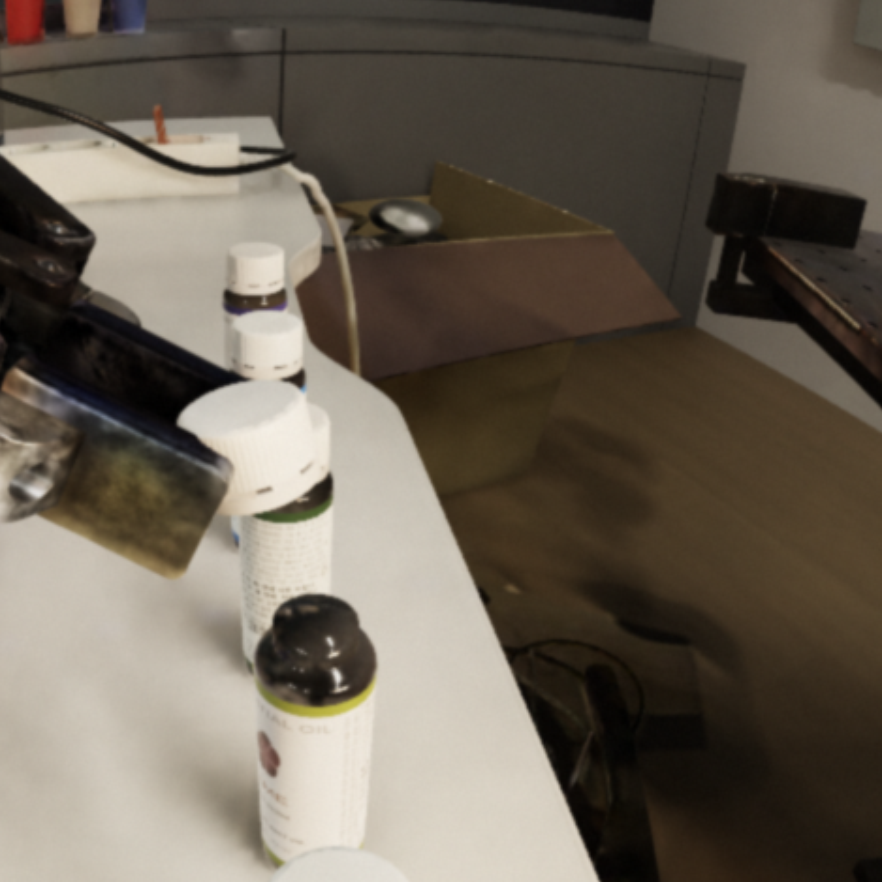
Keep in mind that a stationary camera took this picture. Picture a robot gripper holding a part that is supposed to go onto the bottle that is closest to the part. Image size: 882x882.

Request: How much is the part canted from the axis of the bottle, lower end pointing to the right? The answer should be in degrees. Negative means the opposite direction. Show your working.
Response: Lower end at (257, 481)
10 mm back along its center line: (243, 427)
If it were straight, that would be at (257, 427)
The difference has a component of 13.3 px to the left
At about 6.28 px/mm, that's 13.3 / 6.28 = 2.1 mm
Its top leans asin(2.1 / 10) = 12° that way, so its lower end points to the right
=> 12

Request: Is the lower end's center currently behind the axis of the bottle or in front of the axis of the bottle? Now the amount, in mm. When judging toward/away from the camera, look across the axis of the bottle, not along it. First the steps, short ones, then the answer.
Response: Lower end at (257, 481), bottle at (315, 620)
Gap along the axis ≈ 30.6 mm
Pushed straight on, it lands at (260, 623)
Its miss has a component of 2.8 px toward the viewer
Scale that way ≈ 3.53 px/mm
Offset = 2.8 / 3.53 = 0.8 mm
=> In front, 0.8 mm
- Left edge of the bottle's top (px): (271, 620)
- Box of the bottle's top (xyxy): [272, 593, 359, 650]
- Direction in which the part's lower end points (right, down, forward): [0.15, 0.81, 0.56]
